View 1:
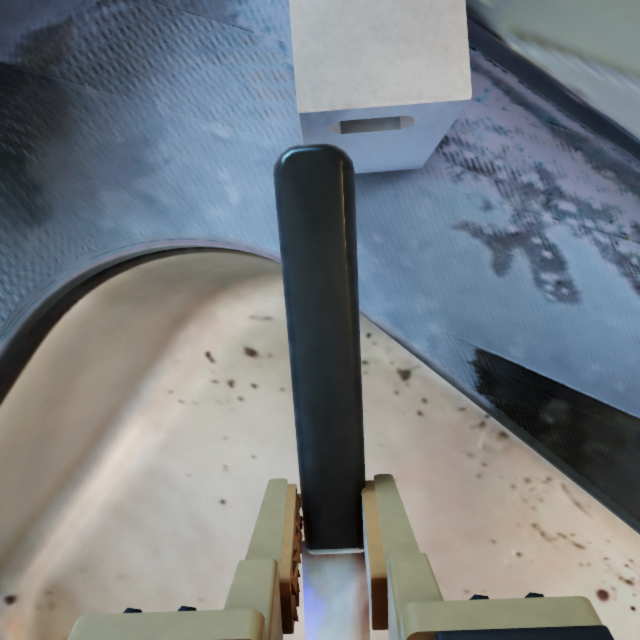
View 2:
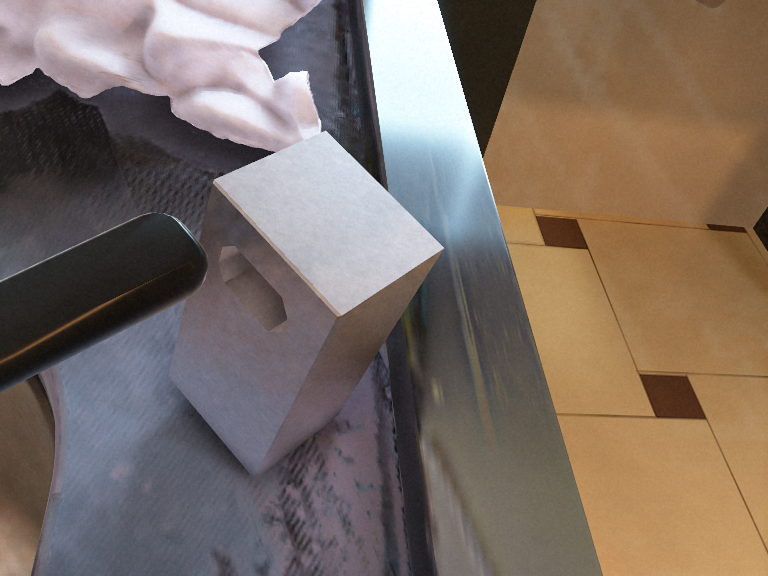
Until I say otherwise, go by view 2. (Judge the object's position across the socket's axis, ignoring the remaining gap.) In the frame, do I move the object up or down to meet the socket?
down

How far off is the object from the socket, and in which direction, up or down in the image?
13 mm up

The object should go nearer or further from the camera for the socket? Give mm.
Nearer, 4 mm.

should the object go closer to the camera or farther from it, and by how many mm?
closer to the camera, 4 mm

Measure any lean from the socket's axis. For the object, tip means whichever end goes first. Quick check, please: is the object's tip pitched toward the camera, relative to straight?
Yes

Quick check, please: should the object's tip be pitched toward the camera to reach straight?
No

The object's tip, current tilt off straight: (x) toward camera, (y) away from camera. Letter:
x
